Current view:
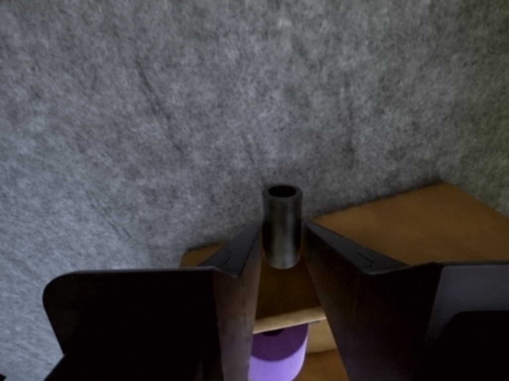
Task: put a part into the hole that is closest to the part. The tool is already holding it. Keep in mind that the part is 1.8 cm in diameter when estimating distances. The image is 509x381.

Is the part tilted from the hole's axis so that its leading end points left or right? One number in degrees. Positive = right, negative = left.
1
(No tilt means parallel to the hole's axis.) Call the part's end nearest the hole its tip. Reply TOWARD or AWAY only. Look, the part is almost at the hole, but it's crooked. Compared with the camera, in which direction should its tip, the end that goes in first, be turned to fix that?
AWAY
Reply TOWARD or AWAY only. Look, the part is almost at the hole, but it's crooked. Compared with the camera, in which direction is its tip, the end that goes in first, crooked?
TOWARD
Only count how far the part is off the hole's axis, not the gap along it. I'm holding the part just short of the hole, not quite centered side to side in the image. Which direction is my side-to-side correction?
Leftward.
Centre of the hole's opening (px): (269, 317)
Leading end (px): (281, 256)
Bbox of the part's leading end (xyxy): [263, 245, 299, 269]
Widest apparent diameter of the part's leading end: 36 px
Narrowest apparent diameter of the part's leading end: 25 px
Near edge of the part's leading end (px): (281, 269)
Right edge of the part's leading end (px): (299, 257)
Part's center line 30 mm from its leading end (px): (282, 203)
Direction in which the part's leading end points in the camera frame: [0.04, 0.91, 0.41]
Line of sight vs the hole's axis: 30 deg
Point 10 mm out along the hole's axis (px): (269, 308)
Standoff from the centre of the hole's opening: 56.3 mm
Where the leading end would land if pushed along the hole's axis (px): (278, 321)
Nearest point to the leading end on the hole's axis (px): (270, 252)
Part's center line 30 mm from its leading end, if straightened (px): (283, 206)
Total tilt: 5 deg
